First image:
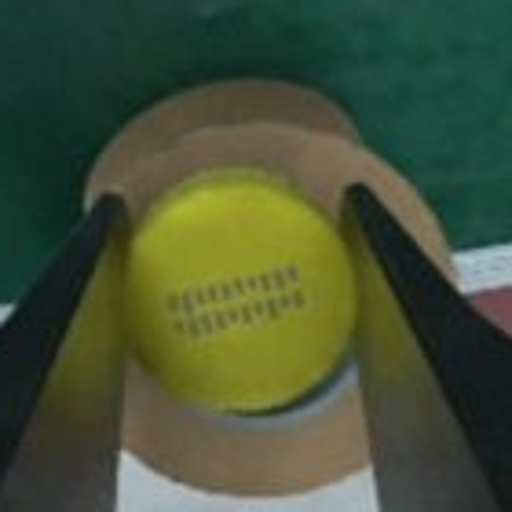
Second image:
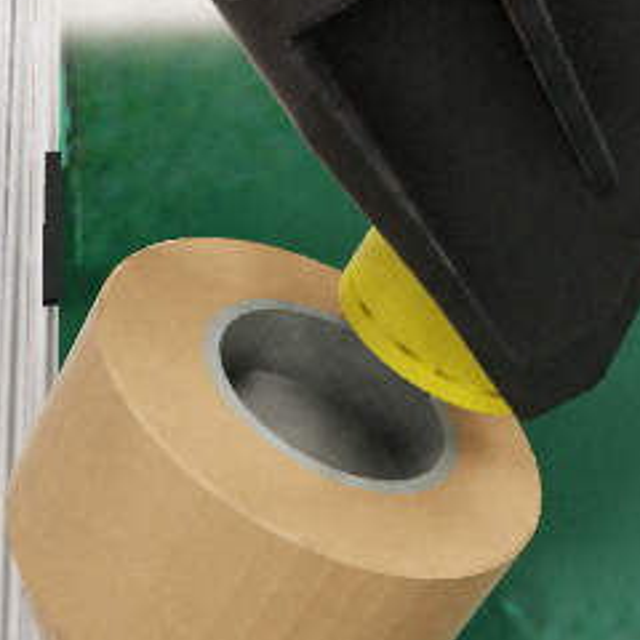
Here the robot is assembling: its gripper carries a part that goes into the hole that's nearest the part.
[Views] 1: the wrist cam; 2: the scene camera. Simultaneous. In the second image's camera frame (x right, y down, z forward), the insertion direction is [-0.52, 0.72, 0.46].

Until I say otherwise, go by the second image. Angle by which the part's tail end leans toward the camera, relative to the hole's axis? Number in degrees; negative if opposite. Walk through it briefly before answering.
If it were straight, the part would be seen about 63° from end-on
It's seen about 64° from end-on
Its tail end leans 64 - 63 = 1° away from the camera, so its leading end points toward the camera
Final answer: -1
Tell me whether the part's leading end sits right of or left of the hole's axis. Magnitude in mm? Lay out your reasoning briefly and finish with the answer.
Leading end at (440, 337), hole at (335, 391)
Gap along the axis ≈ 11.1 mm
Pushed straight in, it lands at (401, 395)
Its miss has a component of 57.8 px right
Scale that way ≈ 7.23 px/mm
Offset = 57.8 / 7.23 = 8.0 mm
Final answer: right, 8.0 mm
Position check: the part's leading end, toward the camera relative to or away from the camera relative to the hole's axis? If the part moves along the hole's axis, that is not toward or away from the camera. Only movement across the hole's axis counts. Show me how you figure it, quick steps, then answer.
The second image: leading end at (440, 337), hole at (335, 391)
The first image: leading end at (237, 271), hole at (261, 322)
Let g be the gap along the axis, d the offset away from the second image's camera, and s the offset to the right in the second image
s ≈ 8.0 mm
In the second image it looks 13.9 mm out along the axis: 0.85 g + 0.52 d - 0.01 s = 13.9
In the first image it looks -2.2 mm across the axis (right is positive): -0.8 d + 0.6 s = -2.2
Solving: g = 11.1 mm, d = 8.8 mm
Final answer: away
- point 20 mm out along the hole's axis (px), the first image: (268, 360)
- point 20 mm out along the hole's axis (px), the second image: (405, 279)
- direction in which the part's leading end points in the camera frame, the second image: [-0.52, 0.73, 0.44]
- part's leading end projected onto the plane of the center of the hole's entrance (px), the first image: (235, 257)
